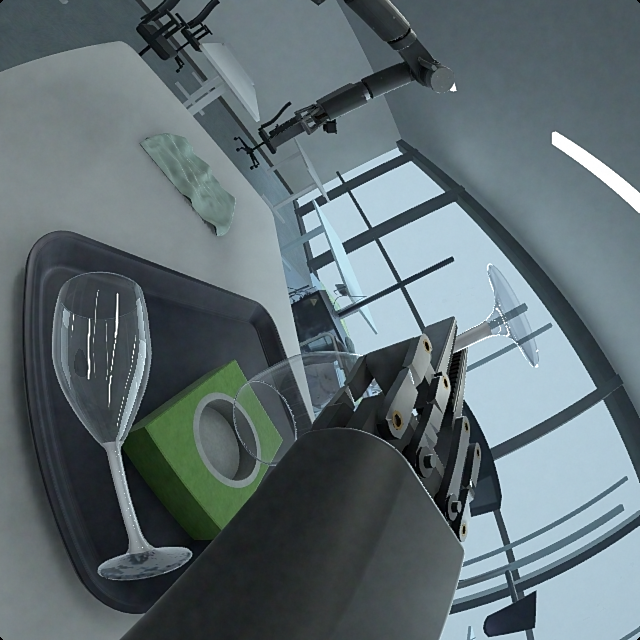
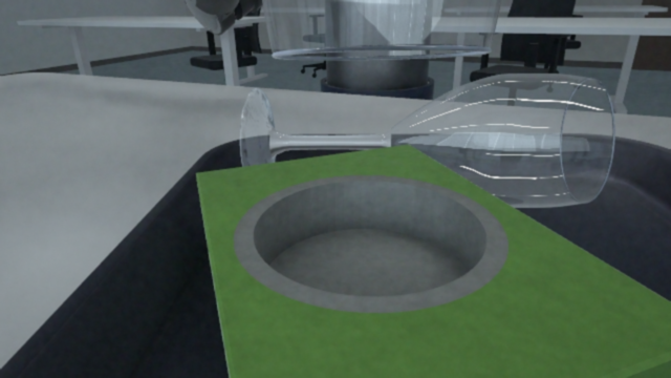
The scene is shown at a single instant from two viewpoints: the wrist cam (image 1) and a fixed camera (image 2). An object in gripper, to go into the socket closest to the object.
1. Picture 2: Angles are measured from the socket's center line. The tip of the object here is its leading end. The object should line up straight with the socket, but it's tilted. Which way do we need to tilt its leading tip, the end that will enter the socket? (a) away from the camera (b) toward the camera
a
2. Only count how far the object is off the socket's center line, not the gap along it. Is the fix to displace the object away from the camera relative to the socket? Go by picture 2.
No
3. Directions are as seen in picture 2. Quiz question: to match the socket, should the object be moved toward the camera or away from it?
Toward it
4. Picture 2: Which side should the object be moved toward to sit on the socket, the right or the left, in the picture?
left
